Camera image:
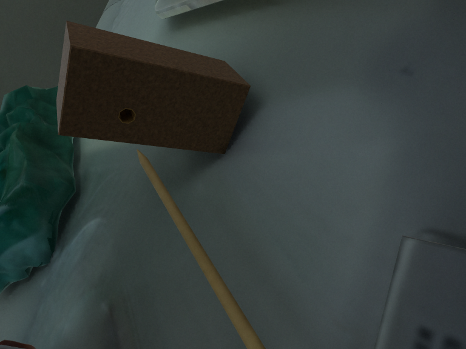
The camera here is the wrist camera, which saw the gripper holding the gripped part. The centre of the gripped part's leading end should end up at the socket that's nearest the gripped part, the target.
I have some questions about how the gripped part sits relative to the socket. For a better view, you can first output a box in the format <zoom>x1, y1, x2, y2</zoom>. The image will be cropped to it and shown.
<zoom>80, 80, 190, 190</zoom>
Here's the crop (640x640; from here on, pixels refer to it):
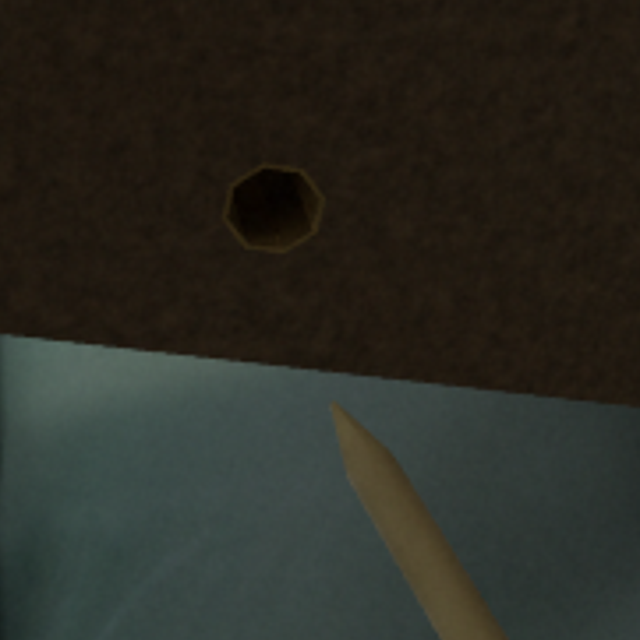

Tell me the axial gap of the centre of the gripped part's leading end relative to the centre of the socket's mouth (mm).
30.6

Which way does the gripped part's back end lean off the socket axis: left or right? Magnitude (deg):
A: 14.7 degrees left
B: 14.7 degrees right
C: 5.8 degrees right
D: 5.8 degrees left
C

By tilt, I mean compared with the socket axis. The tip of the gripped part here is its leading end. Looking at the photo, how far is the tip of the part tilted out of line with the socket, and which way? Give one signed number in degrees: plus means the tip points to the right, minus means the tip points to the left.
-5.8°

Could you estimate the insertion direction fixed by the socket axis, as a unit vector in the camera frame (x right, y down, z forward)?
[-0.37, -0.56, 0.74]

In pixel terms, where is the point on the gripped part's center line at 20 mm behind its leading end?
x=401, y=517

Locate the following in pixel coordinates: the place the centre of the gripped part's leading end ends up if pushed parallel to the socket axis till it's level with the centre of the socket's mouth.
x=276, y=242

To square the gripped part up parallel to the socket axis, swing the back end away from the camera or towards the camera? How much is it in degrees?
2.0 degrees away

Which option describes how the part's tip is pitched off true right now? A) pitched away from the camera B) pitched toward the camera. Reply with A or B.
A

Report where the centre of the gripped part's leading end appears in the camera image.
x=333, y=404

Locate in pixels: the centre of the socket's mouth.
x=273, y=208

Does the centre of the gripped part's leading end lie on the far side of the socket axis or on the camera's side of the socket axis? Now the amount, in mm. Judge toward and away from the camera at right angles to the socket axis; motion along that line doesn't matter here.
3.5 mm to the far side

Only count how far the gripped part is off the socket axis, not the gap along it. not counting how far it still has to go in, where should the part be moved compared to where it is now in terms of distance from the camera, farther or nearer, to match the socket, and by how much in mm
nearer, 3.5 mm

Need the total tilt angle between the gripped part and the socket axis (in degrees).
6.1
